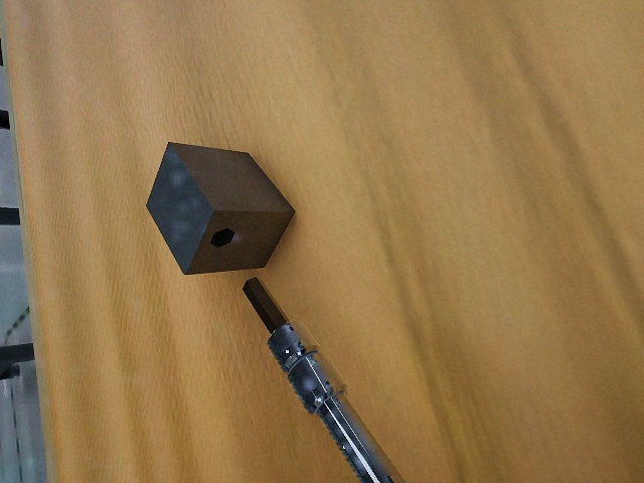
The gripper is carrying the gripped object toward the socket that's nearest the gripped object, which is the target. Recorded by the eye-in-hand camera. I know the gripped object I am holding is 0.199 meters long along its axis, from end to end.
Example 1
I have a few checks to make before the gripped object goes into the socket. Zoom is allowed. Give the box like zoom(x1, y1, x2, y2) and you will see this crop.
zoom(190, 170, 370, 350)
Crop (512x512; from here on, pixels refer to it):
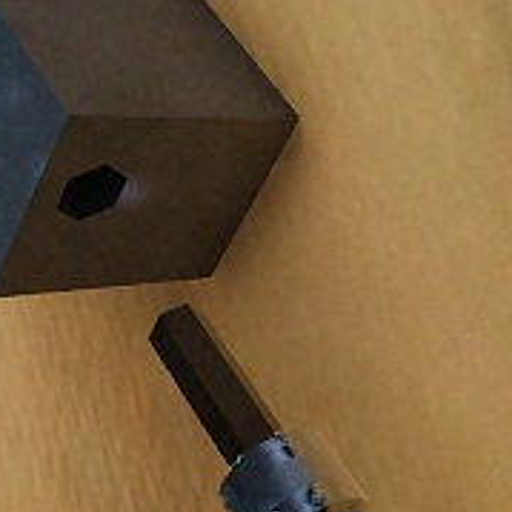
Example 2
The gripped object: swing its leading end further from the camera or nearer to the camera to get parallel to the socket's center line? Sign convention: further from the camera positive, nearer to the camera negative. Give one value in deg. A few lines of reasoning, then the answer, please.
Leading end at (172,321)
20 mm back along its center line: (258,450)
If it were straight, that would be at (260,456)
The difference has a component of 6.0 px nearer to the camera
At about 3.89 px/mm, that's 6.0 / 3.89 = 1.5 mm
Its back end leans asin(1.5 / 20) = 4° that way, so its leading end points further from the camera
Answer: -4
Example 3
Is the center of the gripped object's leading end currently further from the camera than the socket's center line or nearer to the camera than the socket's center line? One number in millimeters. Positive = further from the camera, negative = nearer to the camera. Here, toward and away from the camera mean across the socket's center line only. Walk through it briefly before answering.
Leading end at (172,321), socket at (92,193)
Gap along the axis ≈ 20.0 mm
Pushed straight in, it lands at (96,203)
Its miss has a component of 10.9 px further from the camera
Scale that way ≈ 5.08 px/mm
Offset = 10.9 / 5.08 = 2.1 mm
Answer: 2.1
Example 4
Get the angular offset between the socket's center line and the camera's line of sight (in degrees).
52°
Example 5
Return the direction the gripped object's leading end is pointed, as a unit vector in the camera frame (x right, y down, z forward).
[-0.54, -0.63, 0.56]
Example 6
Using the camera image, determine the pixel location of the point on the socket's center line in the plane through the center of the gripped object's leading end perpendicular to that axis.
(169,311)
